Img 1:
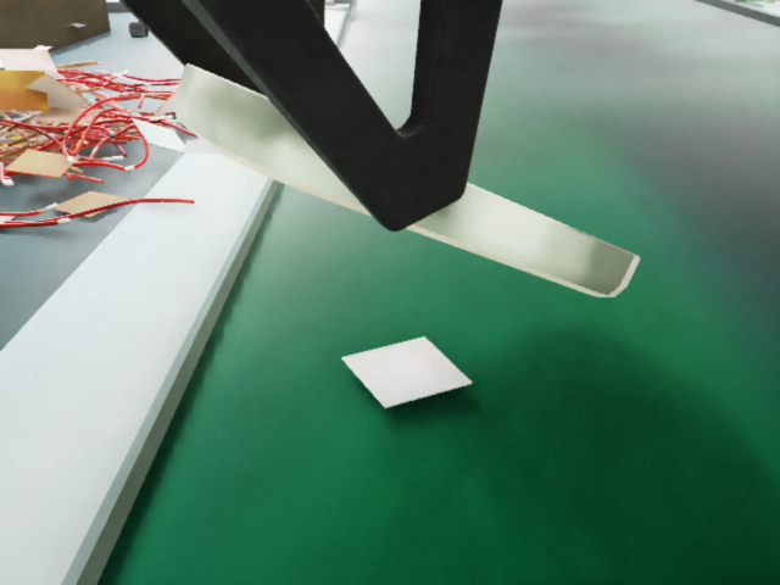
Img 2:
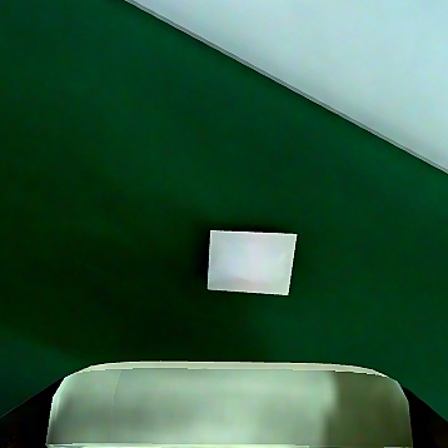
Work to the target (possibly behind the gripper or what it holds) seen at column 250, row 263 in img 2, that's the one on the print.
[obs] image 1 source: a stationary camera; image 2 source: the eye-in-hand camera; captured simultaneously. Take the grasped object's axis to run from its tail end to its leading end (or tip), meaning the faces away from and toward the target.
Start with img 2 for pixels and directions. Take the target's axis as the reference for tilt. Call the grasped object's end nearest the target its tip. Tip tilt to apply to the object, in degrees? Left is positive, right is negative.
-4°

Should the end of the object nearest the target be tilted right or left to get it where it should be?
right

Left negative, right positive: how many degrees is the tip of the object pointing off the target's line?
-4°

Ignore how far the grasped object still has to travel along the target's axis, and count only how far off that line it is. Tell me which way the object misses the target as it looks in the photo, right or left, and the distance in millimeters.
Left, 1.5 millimeters

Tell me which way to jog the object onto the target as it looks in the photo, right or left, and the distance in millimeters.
Right, 1.5 millimeters

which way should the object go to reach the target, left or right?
right

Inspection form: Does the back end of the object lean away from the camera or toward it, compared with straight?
The back end leans 28° away from the camera.

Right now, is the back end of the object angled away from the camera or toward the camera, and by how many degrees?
Away from the camera, 28 degrees

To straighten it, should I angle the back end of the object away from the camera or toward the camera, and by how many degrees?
Toward the camera, 28 degrees
